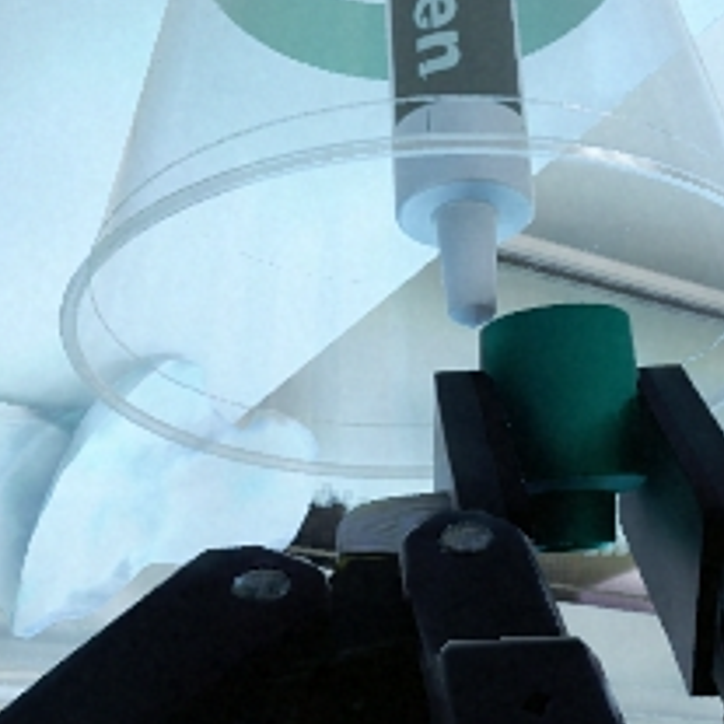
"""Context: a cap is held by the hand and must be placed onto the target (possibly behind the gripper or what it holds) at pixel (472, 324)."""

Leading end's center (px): (553, 321)
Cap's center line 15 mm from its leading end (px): (563, 443)
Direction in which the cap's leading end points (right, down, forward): [-0.05, -0.96, 0.27]
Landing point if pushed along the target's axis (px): (552, 310)
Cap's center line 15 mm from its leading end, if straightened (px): (564, 437)
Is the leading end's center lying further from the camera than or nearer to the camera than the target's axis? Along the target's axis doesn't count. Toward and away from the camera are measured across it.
Nearer
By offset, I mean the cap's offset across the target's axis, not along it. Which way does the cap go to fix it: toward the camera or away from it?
Away from the camera, 2 mm.
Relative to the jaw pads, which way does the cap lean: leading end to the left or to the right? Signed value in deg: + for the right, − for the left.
0
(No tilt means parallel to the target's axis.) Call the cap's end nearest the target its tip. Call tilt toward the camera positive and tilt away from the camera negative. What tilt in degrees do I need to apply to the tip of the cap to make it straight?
-11°
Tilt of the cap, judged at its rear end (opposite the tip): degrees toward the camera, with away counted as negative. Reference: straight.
-11°
